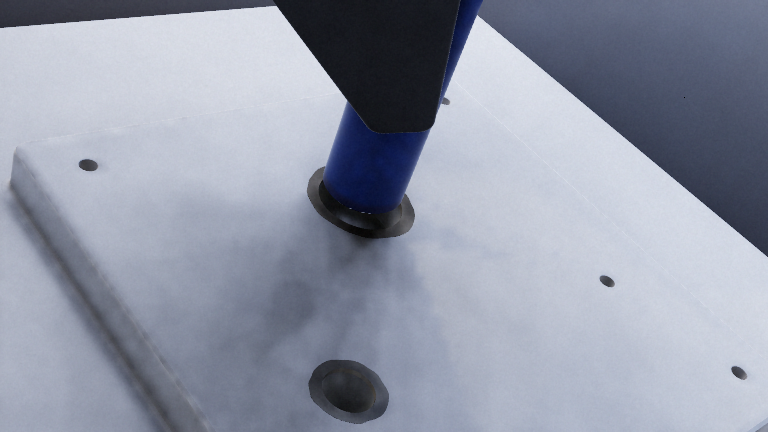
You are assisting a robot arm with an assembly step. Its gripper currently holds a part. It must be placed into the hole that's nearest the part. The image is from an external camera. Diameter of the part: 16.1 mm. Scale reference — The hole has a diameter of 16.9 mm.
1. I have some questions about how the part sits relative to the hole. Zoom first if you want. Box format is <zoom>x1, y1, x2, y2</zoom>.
<zoom>300, 110, 460, 270</zoom>
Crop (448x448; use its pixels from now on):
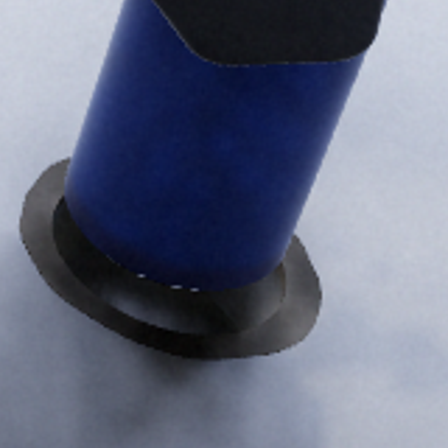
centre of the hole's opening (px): (169, 252)
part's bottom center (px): (175, 214)
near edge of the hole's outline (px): (142, 321)
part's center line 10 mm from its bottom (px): (215, 104)
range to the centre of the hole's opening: 19.2 cm
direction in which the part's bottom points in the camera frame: [-0.28, 0.71, 0.64]
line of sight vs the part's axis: 51°
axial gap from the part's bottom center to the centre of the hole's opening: 3.2 mm
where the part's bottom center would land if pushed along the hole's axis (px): (161, 250)
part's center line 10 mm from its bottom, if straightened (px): (220, 100)
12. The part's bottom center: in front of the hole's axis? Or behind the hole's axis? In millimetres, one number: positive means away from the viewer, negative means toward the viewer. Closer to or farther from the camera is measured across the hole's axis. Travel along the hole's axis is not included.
-0.1
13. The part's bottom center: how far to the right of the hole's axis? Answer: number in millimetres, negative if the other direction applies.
-0.6
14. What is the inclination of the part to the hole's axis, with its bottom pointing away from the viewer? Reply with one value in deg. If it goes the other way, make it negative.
4
